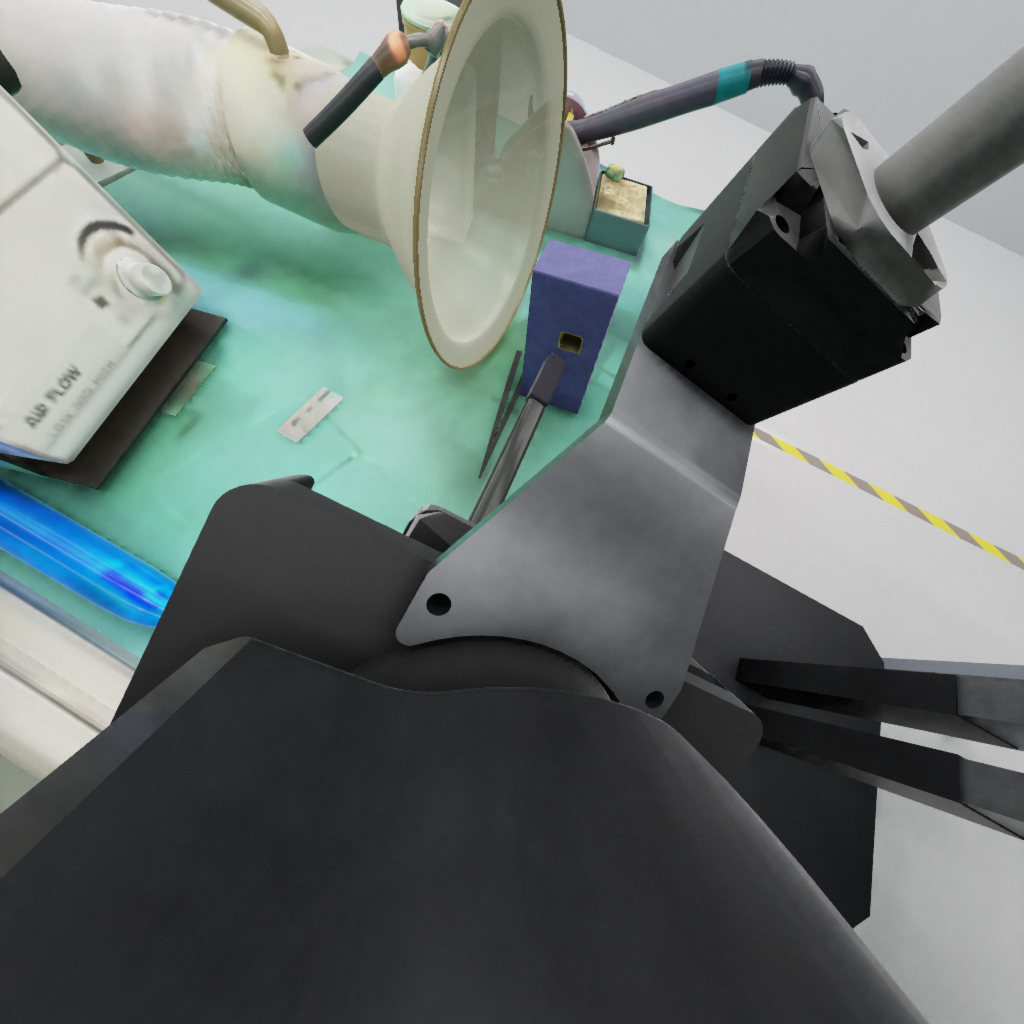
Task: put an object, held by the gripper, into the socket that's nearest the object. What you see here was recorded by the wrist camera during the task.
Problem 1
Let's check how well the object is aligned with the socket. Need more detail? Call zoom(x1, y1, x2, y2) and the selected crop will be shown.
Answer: zoom(490, 290, 620, 420)
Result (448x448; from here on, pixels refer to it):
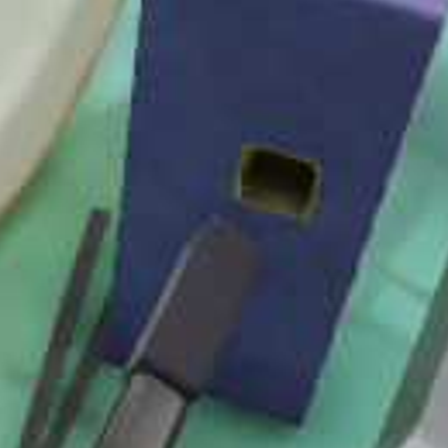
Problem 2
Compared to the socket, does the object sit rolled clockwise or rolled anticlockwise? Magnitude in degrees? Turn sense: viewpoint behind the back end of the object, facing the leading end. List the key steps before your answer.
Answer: Across its leading end, its midline runs from (203, 225) to (253, 263)
Matched to the socket, that would run from (199, 235) to (258, 254)
So it's rolled about 23° clockwise
Answer: 23 degrees clockwise
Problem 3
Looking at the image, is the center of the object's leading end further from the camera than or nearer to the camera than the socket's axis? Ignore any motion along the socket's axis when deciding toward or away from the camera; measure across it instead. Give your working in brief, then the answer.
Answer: Leading end at (228, 245), socket at (276, 181)
Gap along the axis ≈ 24.3 mm
Pushed straight in, it lands at (266, 158)
Its miss has a component of 17.3 px nearer to the camera
Scale that way ≈ 4.52 px/mm
Offset = 17.3 / 4.52 = 3.8 mm
Answer: nearer
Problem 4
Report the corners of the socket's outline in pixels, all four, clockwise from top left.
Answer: (246, 143), (319, 166), (304, 218), (235, 196)
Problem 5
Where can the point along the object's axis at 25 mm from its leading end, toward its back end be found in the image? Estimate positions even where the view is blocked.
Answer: (183, 340)
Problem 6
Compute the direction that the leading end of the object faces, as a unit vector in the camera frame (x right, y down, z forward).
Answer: [0.37, -0.85, 0.38]
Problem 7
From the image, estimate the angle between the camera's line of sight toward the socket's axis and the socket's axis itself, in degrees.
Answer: 40
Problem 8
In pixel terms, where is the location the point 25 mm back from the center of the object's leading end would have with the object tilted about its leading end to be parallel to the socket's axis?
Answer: (185, 342)
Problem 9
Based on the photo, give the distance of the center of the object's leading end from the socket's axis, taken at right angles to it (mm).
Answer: 5.2
